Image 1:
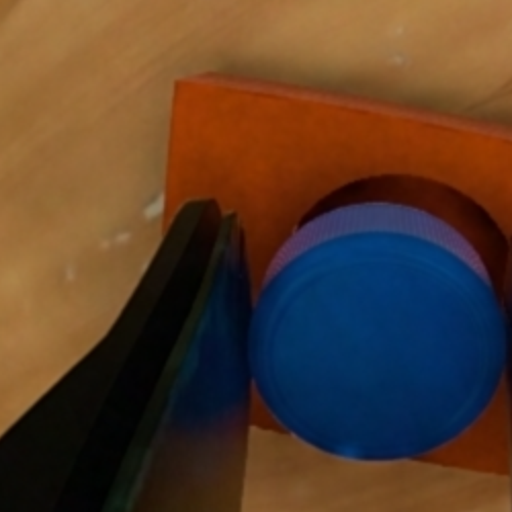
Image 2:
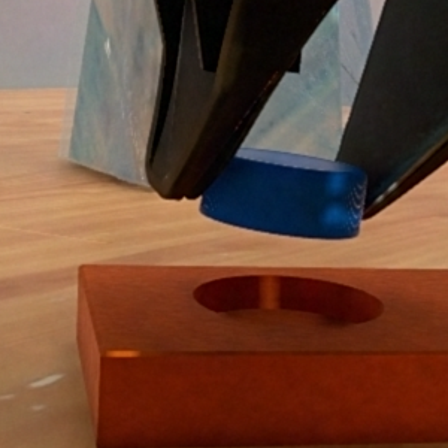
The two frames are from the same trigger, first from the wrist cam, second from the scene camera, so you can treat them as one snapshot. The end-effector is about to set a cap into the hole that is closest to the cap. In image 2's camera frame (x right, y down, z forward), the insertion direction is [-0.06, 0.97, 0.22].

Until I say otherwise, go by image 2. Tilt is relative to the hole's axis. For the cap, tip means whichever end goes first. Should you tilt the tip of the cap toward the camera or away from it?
away

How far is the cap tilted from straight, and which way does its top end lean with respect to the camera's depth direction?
2 degrees, top end away from the camera

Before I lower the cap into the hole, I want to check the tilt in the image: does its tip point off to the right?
No

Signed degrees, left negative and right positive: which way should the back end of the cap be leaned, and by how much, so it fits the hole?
-4°

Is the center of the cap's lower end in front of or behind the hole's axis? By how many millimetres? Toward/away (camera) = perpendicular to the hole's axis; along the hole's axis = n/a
Behind, 2 mm

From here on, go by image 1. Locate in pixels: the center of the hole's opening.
(397, 292)

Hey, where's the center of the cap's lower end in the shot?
(376, 317)

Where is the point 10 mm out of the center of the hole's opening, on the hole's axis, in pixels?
(393, 321)

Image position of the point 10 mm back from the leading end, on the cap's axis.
(376, 355)

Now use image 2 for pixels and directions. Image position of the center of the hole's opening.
(288, 299)

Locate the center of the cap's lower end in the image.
(278, 222)

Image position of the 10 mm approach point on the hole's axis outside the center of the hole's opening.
(292, 247)

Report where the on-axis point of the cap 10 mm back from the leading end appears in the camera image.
(286, 169)

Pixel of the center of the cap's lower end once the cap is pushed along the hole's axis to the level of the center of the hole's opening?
(273, 295)

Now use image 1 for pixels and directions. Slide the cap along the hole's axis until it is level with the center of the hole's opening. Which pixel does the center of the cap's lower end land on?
(384, 275)
